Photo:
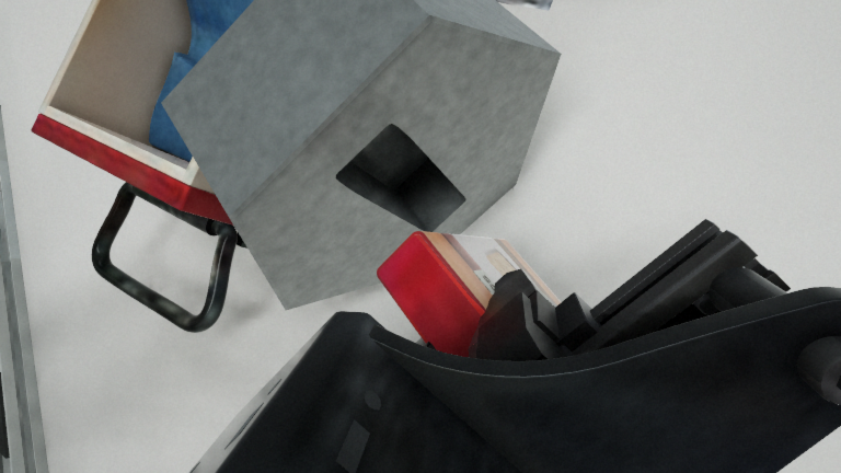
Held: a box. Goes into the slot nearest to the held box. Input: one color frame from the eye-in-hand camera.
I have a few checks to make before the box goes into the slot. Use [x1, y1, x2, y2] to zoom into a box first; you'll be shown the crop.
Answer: [160, 50, 520, 410]
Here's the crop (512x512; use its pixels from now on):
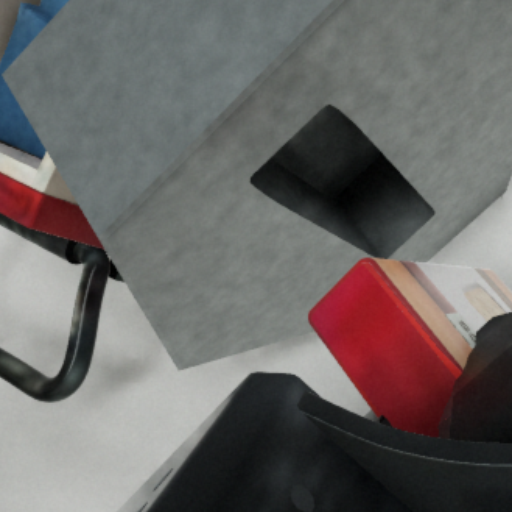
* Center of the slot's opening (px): (363, 201)
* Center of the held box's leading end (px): (415, 285)
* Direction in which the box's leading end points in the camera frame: [-0.59, -0.73, 0.34]
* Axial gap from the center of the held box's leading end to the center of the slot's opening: 25.6 mm
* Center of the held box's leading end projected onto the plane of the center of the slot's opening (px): (351, 208)
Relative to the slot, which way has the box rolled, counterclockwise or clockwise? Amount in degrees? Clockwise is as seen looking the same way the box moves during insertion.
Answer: 11 degrees counterclockwise
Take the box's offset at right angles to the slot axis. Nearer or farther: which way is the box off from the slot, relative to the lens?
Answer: Nearer
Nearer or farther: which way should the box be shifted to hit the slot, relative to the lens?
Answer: Farther
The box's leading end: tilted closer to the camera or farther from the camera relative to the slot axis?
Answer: Closer
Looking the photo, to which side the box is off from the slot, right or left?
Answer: Left
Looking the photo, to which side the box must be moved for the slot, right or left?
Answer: Right
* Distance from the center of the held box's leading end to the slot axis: 3.6 mm
